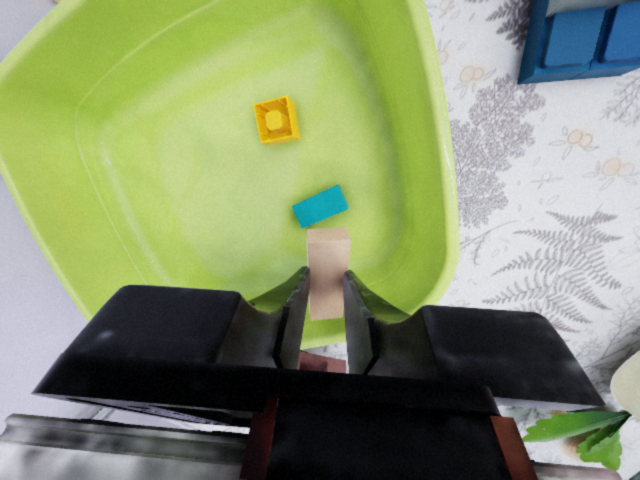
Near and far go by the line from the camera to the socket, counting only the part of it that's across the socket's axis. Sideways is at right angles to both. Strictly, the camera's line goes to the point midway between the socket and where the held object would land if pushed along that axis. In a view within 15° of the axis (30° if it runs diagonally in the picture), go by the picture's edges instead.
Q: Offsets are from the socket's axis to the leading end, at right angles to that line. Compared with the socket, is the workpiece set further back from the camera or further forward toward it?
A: Further back
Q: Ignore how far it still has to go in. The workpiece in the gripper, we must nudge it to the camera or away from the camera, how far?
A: To the camera, 2 mm.
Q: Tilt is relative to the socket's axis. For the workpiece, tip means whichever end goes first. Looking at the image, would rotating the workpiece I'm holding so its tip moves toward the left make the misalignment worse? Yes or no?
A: No
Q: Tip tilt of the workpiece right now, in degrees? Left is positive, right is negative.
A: -11°
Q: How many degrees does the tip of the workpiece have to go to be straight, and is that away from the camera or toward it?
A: 6°, toward the camera
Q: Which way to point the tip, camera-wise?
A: Toward the camera.
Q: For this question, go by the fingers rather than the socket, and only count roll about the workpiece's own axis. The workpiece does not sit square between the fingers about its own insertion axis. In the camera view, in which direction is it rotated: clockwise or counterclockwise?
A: Counterclockwise
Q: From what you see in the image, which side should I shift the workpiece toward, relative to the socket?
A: The right
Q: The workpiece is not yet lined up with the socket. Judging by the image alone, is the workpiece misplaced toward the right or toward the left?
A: Toward the left
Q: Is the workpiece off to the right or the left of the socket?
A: It's off to the left.
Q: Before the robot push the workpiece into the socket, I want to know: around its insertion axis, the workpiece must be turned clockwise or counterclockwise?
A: Clockwise
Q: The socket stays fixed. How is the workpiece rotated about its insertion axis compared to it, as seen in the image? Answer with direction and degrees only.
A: counterclockwise 11 degrees
